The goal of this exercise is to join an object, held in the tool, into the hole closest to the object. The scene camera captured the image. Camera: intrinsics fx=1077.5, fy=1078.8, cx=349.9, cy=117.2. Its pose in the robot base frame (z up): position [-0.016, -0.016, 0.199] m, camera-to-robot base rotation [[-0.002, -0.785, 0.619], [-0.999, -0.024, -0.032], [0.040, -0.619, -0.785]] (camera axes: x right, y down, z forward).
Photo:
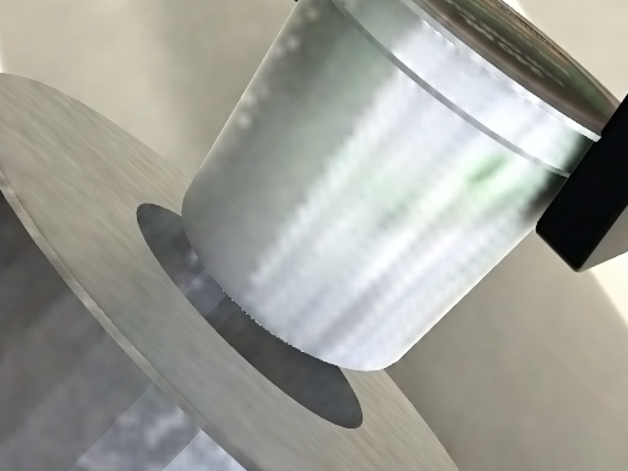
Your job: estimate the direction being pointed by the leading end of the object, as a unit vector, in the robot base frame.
[-0.43, 0.55, -0.71]
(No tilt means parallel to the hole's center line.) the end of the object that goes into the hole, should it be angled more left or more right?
left
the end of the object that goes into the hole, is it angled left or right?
right
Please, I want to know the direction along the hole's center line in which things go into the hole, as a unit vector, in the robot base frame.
[-0.55, 0.68, -0.49]
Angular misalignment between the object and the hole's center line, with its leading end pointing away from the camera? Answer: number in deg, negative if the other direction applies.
15
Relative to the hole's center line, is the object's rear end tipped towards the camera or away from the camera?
towards
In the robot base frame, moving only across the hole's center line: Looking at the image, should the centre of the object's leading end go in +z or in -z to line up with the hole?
+z
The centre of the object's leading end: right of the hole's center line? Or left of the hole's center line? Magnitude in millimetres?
0 mm
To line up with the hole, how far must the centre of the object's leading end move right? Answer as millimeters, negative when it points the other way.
0
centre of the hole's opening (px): [252, 311]
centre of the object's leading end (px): [287, 279]
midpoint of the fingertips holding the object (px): [444, 111]
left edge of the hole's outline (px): [143, 203]
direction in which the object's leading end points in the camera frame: [-0.58, 0.76, 0.28]
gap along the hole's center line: 6 mm
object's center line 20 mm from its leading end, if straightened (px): [390, 173]
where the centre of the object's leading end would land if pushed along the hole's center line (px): [255, 313]
